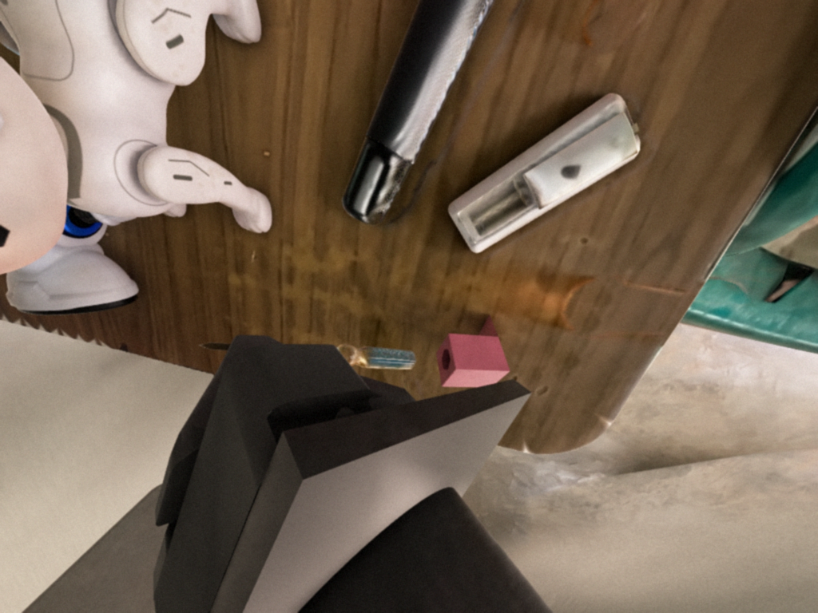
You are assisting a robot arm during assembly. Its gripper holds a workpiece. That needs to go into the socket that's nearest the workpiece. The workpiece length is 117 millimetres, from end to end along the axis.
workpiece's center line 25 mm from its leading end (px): [382, 358]
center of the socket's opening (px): [445, 359]
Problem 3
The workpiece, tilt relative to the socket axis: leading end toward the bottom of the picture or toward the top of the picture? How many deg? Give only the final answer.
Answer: 1° down
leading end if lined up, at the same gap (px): [412, 357]
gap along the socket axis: 24.1 mm
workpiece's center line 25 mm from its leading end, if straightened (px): [375, 358]
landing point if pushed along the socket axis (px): [444, 361]
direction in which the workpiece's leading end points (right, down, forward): [0.74, 0.18, 0.64]
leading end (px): [411, 360]
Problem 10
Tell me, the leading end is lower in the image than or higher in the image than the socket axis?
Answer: lower
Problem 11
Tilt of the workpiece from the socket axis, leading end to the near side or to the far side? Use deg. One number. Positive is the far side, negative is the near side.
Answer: 28
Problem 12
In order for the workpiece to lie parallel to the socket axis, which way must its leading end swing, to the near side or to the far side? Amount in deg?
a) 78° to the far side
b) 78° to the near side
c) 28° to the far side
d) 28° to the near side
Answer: d
